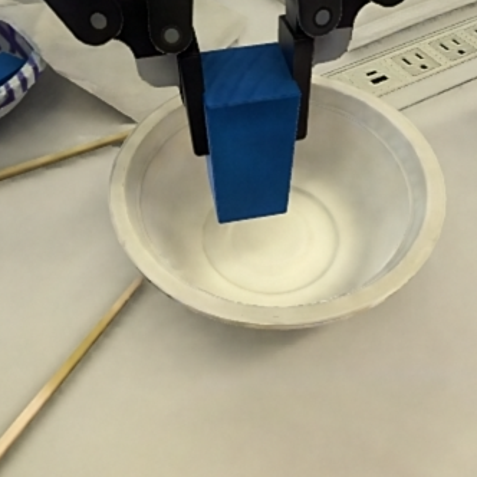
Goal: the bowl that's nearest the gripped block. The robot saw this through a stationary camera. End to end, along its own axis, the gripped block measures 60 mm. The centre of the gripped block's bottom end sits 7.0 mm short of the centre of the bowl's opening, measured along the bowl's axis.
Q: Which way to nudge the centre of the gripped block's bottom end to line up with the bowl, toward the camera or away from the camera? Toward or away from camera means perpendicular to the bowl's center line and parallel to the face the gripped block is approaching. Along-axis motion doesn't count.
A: away

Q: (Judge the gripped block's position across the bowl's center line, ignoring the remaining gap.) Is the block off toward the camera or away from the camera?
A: toward the camera

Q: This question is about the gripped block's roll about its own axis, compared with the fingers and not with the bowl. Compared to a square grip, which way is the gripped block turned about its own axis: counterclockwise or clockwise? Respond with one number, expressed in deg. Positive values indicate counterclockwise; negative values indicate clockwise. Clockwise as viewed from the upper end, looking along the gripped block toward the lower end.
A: 1

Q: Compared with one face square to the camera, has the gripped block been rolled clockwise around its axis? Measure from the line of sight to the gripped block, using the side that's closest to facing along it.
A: no

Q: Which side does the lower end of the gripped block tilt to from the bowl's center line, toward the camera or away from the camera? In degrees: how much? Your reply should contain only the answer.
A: 0 degrees

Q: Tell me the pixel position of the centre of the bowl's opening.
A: [273, 171]

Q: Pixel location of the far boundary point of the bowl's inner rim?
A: [273, 78]

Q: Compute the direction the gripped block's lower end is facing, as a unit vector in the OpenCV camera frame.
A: [0.03, 0.56, 0.83]

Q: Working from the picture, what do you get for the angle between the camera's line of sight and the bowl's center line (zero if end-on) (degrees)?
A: 43 degrees

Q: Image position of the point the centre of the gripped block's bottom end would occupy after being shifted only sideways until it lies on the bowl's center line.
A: [274, 160]

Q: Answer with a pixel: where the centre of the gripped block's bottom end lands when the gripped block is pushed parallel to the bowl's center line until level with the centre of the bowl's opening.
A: [246, 203]

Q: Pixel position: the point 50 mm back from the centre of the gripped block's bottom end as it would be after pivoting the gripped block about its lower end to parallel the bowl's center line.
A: [244, 98]
